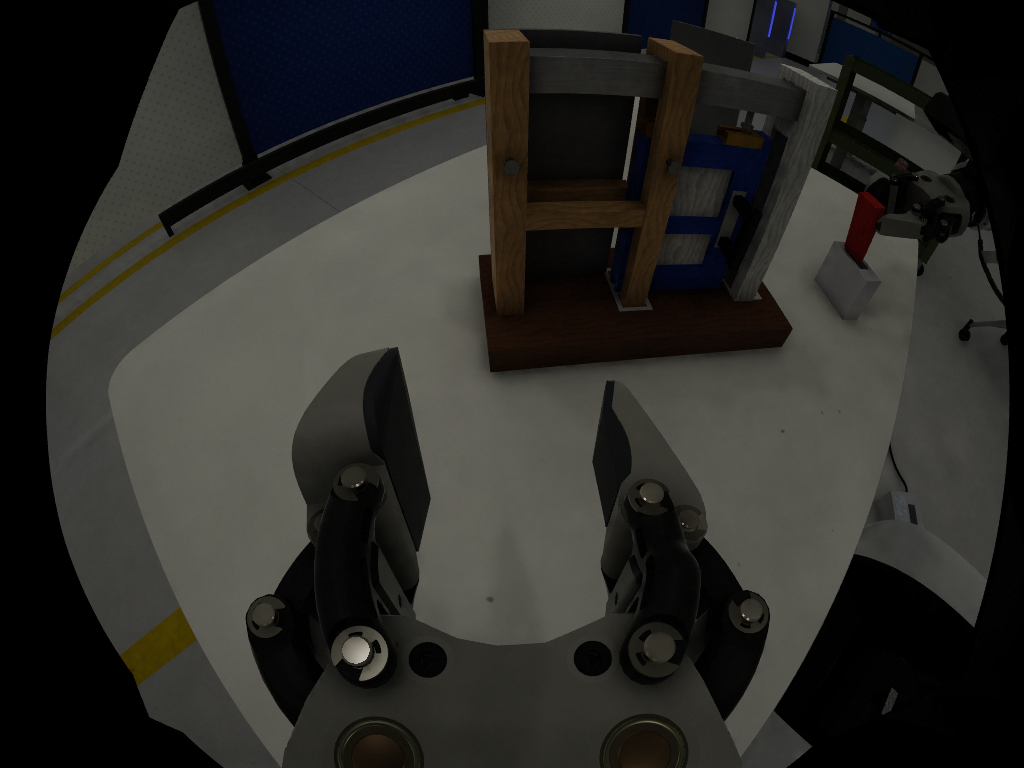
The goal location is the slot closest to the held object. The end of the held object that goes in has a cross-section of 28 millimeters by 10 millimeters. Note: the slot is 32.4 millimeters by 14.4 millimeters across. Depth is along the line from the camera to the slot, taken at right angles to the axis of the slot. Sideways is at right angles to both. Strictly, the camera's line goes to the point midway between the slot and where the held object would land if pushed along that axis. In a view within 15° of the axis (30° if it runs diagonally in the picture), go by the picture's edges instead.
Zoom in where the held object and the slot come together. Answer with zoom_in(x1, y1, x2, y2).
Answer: zoom_in(800, 160, 930, 290)
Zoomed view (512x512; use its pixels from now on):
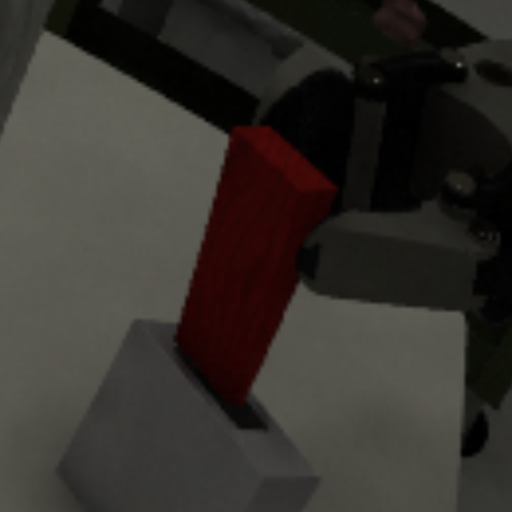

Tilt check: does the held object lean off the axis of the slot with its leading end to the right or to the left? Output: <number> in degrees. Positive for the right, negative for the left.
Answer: 7

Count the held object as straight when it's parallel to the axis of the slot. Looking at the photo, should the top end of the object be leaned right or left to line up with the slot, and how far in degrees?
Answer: Right, 7°

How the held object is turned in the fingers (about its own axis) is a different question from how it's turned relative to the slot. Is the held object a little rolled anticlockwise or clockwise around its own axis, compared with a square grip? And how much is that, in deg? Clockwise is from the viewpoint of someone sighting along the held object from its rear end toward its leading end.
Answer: 6° anticlockwise

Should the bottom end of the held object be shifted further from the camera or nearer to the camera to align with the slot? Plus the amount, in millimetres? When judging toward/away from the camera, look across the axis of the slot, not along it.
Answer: Hard to tell from this view: somewhere between 6.0 mm nearer and 6.0 mm further. I'd look again from closer, or from another side.

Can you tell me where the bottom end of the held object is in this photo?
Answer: [207, 373]

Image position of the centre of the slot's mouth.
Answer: [221, 388]

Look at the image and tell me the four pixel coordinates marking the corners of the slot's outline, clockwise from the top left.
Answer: [170, 347], [204, 350], [271, 431], [238, 429]

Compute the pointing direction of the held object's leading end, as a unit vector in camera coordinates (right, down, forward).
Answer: [0.17, 0.58, 0.79]

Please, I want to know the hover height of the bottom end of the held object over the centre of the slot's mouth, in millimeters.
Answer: 0.9

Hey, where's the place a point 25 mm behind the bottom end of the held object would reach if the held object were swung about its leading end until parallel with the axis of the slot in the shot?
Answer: [247, 298]

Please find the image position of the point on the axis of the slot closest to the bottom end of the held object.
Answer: [222, 386]

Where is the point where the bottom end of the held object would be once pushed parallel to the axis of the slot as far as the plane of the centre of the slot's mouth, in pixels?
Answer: [206, 375]
